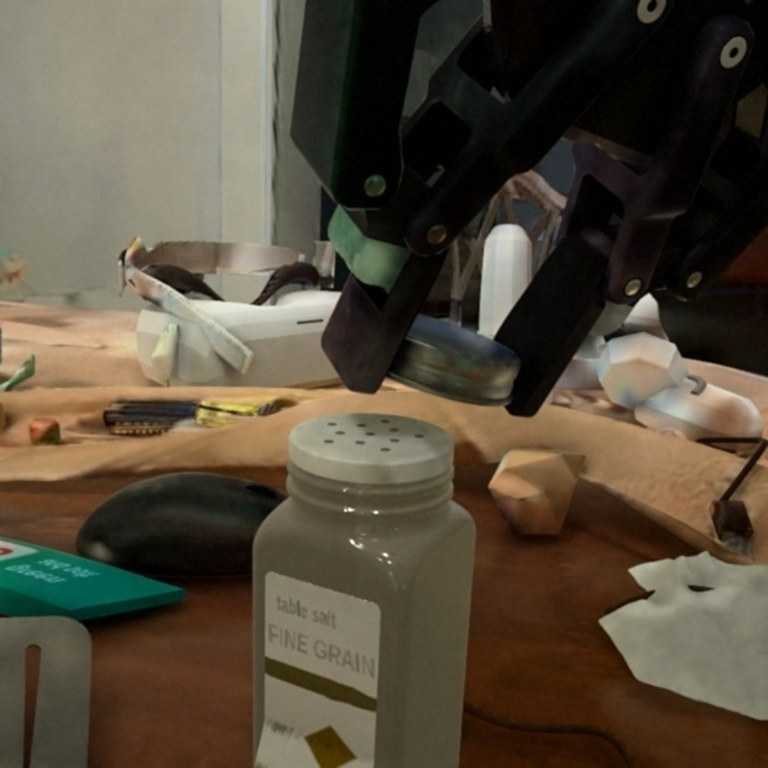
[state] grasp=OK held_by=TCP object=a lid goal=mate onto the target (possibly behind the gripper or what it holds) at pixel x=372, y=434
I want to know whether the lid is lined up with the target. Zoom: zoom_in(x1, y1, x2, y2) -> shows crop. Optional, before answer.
zoom_in(210, 230, 630, 650)
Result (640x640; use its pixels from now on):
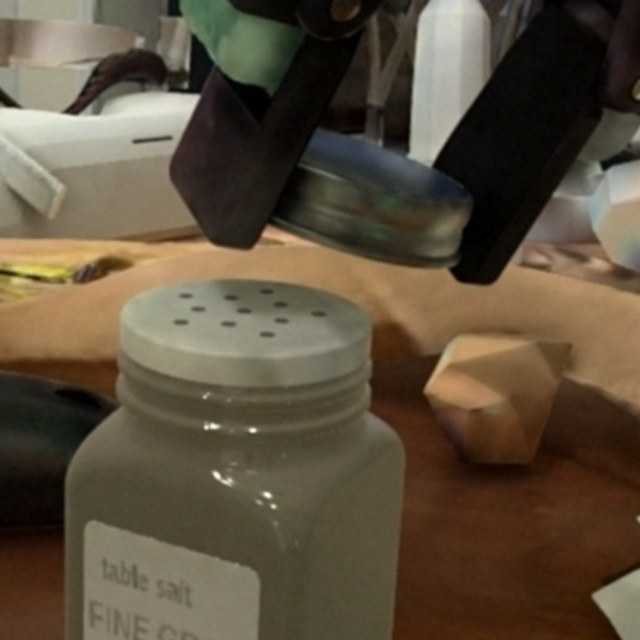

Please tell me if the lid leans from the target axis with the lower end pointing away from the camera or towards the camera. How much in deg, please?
towards, 1°

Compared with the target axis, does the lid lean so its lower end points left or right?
left

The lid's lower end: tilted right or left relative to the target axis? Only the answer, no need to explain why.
left

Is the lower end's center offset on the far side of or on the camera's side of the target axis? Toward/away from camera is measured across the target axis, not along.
far side

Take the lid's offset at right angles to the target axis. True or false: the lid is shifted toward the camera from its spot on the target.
False
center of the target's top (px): (247, 311)
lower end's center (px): (332, 219)
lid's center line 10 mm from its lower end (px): (350, 163)
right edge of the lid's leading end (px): (458, 258)
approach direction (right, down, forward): [-0.04, 0.97, 0.24]
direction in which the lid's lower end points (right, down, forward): [-0.30, 0.93, 0.23]
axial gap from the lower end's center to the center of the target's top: 10.2 mm
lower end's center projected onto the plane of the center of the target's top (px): (328, 277)
